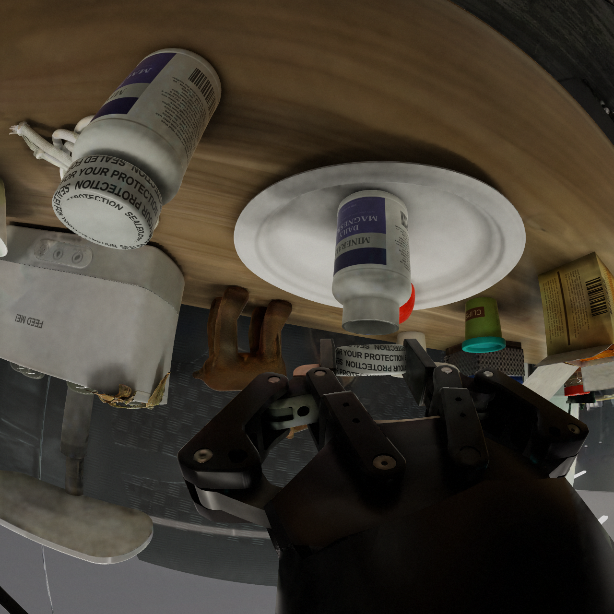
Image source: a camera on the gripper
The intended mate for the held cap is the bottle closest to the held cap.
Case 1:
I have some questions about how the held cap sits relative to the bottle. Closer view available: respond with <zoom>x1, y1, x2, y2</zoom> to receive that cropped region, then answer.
<zoom>310, 280, 430, 400</zoom>
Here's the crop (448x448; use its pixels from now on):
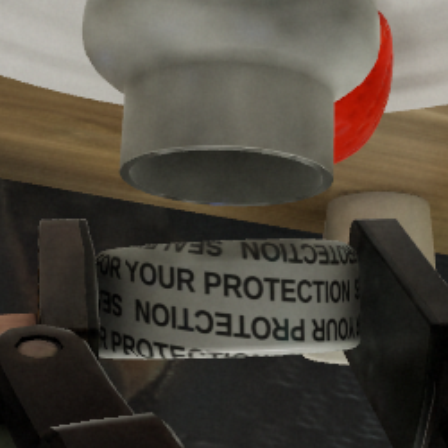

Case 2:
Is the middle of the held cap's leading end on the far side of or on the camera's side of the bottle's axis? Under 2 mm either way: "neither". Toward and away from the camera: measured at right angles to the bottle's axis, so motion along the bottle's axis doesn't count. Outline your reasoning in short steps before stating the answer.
Leading end at x=222, y=249, bottle at x=226, y=179
Gap along the axis ≈ 10.6 mm
Pushed straight on, it lands at x=225, y=179
Its miss has a component of 0.2 px towards the camera
Scale that way ≈ 1.84 px/mm
Offset = 0.2 / 1.84 = 0.1 mm
Final answer: neither

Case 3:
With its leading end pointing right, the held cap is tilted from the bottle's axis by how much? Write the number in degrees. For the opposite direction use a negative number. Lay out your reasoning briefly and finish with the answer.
Leading end at x=222, y=249
10 mm back along its center line: x=224, y=317
If it were straight, that would be at x=218, y=316
The difference has a component of 5.9 px right
At about 6.88 px/mm, that's 5.9 / 6.88 = 0.9 mm
Its tail end leans asin(0.9 / 10) = 5° that way, so its leading end points left
Final answer: -5

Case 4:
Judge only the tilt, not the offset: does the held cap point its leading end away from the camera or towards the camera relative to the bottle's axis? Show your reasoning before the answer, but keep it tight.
If it were straight, the held cap would be seen about 78° from end-on
It's seen about 86° from end-on
Its tail end leans 86 - 78 = 8° away from the camera, so its leading end points towards the camera
Final answer: towards

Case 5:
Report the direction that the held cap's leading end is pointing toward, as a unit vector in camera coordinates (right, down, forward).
[-0.01, -0.98, 0.20]

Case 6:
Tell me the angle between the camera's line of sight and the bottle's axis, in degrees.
74

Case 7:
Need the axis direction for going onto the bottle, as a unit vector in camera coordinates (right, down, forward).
[0.10, -0.94, 0.32]
